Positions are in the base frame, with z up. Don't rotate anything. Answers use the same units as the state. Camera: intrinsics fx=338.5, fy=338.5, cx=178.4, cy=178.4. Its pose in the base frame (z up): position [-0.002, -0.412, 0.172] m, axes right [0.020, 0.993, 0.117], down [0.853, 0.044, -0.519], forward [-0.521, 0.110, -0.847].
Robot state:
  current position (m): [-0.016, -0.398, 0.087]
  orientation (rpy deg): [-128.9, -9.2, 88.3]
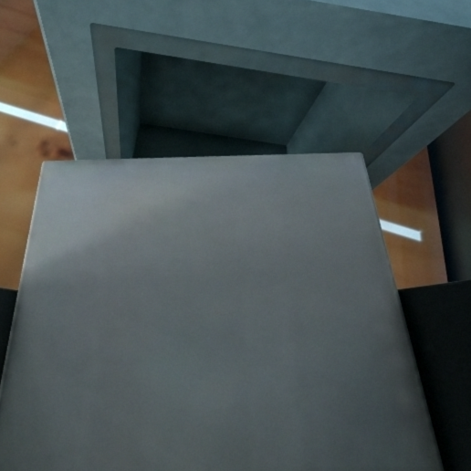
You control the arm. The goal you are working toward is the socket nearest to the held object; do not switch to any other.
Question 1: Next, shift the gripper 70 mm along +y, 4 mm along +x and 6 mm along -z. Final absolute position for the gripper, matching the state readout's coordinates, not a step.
[-0.012, -0.328, 0.081]
